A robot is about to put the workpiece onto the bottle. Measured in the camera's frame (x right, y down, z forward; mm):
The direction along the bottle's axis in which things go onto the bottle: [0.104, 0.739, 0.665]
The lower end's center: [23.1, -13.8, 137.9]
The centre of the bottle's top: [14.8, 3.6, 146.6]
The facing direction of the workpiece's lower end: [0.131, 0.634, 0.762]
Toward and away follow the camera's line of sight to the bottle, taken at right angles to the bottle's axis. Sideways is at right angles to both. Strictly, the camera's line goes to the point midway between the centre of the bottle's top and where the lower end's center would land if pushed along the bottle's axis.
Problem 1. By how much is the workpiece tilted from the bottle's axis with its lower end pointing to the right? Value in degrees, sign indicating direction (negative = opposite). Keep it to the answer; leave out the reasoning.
1

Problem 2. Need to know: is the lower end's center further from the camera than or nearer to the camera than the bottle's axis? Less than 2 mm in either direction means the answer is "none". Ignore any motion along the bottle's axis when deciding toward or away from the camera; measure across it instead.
Further

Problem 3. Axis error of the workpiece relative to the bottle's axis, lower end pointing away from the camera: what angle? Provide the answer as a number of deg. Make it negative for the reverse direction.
8

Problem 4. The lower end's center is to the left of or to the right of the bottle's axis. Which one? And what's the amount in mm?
9.7 mm right
